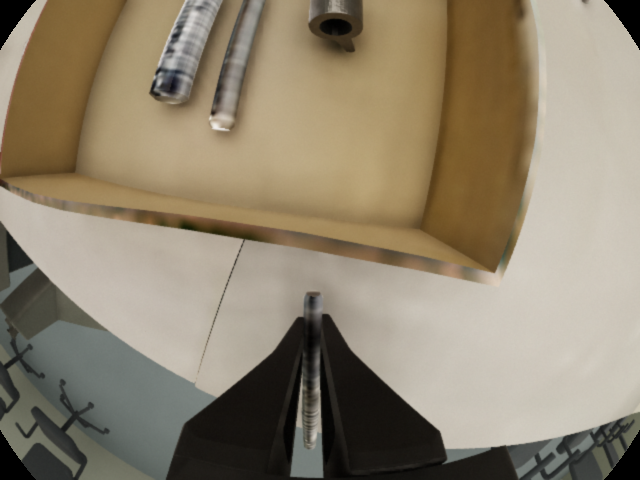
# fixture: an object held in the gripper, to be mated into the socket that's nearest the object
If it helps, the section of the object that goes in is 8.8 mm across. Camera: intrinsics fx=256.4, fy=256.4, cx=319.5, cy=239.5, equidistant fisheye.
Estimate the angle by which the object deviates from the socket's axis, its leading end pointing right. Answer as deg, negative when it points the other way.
0
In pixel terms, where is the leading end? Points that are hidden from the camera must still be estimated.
(313, 293)
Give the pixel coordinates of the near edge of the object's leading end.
(313, 297)
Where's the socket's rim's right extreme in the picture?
(352, 28)
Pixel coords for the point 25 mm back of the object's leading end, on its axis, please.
(312, 340)
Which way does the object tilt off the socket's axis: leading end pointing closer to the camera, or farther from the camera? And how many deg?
3 degrees closer
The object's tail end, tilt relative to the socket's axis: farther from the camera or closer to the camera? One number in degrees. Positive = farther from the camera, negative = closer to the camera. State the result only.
+3
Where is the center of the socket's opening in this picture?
(335, 27)
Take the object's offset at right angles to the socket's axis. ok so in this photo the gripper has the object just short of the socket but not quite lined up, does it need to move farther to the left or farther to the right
farther to the right
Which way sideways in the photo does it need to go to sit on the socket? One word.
right
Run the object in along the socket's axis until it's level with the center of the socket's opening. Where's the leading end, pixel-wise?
(324, 26)
